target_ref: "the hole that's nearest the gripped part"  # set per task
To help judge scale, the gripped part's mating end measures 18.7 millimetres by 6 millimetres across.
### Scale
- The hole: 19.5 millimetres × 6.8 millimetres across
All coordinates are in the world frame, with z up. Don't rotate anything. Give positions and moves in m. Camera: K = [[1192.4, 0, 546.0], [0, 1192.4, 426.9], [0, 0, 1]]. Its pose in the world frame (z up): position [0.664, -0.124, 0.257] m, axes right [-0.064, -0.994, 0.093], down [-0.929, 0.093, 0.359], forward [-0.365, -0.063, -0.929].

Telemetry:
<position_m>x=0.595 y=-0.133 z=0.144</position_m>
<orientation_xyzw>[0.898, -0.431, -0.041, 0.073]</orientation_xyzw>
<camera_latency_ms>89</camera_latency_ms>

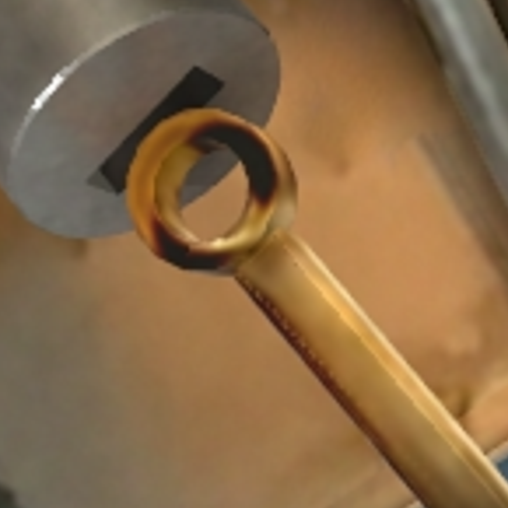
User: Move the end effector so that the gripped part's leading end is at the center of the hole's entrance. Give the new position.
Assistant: x=0.596 y=-0.132 z=0.144
